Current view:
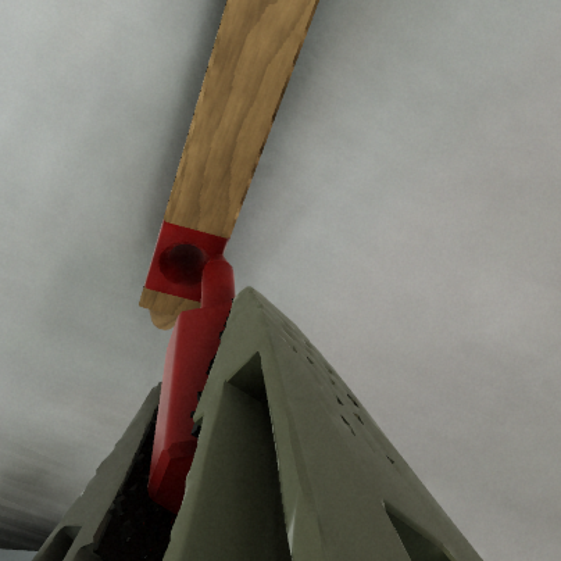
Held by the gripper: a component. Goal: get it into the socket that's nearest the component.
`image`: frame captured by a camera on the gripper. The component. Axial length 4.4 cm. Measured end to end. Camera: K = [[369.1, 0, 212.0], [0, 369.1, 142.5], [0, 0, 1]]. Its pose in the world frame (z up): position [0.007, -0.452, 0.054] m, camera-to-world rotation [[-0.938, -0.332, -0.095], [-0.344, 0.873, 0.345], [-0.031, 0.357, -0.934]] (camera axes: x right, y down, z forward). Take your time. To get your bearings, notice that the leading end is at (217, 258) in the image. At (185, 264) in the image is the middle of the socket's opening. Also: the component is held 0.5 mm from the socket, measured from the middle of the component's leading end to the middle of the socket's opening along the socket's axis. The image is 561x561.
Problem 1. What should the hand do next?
Move the component 7.5 mm to the left and 2.8 mm away from the viewer. Then guide it straight in.
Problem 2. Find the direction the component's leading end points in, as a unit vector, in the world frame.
[0.02, 0.01, -1.00]
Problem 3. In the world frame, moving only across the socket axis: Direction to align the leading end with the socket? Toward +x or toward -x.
+x
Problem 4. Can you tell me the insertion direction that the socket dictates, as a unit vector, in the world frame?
[0.00, 0.00, -1.00]
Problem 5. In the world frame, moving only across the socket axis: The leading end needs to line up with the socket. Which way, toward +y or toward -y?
+y
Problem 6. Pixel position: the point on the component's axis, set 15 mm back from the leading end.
(218, 308)
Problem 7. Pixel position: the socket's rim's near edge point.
(186, 243)
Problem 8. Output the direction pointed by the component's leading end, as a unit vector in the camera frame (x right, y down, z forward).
[0.00, -0.35, 0.94]
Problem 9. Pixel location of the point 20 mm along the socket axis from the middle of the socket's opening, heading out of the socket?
(174, 335)
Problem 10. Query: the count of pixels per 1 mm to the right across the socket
4.2
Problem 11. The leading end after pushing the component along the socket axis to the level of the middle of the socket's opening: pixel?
(217, 257)
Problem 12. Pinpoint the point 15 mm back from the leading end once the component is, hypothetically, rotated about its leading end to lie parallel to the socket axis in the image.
(216, 308)
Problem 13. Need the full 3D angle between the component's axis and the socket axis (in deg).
2
